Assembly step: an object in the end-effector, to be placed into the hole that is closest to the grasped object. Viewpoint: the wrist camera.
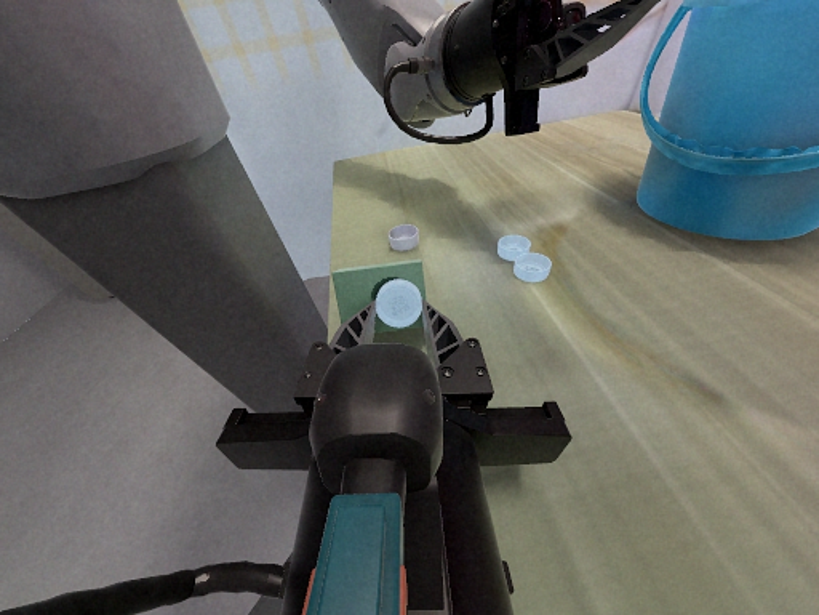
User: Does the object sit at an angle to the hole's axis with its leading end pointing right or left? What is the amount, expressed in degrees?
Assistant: right, 1°
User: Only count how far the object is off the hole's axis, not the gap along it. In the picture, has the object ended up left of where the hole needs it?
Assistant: No
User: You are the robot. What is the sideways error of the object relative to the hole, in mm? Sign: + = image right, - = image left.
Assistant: +4.9 mm
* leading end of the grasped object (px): (399, 301)
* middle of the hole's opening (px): (392, 299)
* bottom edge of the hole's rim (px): (393, 320)
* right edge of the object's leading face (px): (421, 301)
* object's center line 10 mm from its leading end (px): (398, 305)
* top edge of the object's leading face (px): (399, 279)
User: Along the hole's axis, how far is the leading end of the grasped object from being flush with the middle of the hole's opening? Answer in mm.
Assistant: Unclear when looking along the axis: about 2 to 23 mm. A side view would help.
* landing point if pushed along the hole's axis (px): (399, 299)
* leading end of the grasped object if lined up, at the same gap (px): (392, 300)
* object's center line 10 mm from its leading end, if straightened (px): (399, 304)
